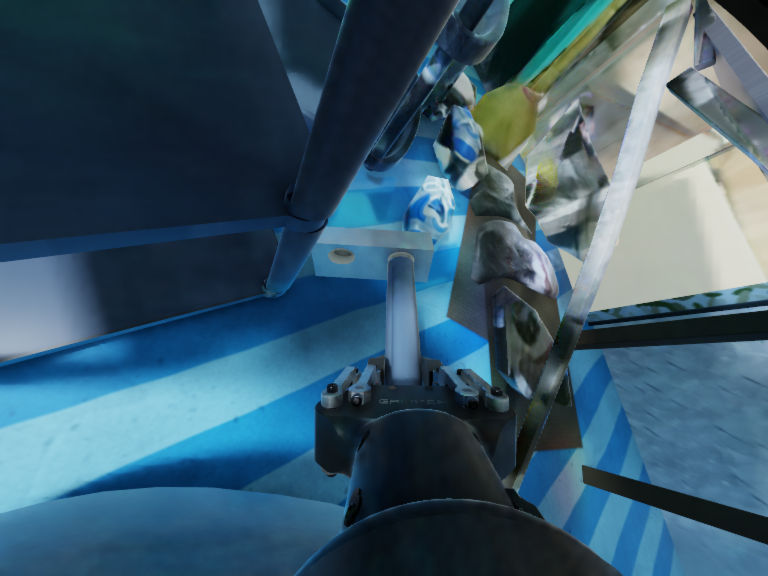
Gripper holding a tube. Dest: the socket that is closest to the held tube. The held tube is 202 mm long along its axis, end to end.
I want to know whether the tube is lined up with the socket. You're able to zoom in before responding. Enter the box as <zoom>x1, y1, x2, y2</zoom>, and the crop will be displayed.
<zoom>330, 210, 460, 340</zoom>
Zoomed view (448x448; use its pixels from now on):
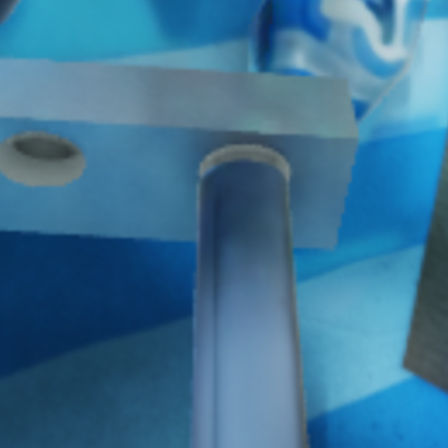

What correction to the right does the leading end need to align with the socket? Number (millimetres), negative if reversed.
+1

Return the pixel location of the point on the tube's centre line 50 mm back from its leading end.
(245, 282)

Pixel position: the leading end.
(243, 184)

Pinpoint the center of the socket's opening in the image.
(244, 172)

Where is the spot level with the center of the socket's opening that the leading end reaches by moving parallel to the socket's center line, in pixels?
(242, 171)

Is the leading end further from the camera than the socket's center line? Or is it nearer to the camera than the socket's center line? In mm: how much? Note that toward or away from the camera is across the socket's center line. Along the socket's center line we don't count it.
0 mm

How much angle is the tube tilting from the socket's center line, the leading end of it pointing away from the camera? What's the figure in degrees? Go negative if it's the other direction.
-4.2

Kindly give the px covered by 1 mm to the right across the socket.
2.6

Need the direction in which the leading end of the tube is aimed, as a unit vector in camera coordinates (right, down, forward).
[0.03, -0.72, 0.70]

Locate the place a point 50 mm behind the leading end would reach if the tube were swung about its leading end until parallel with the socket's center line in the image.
(245, 274)
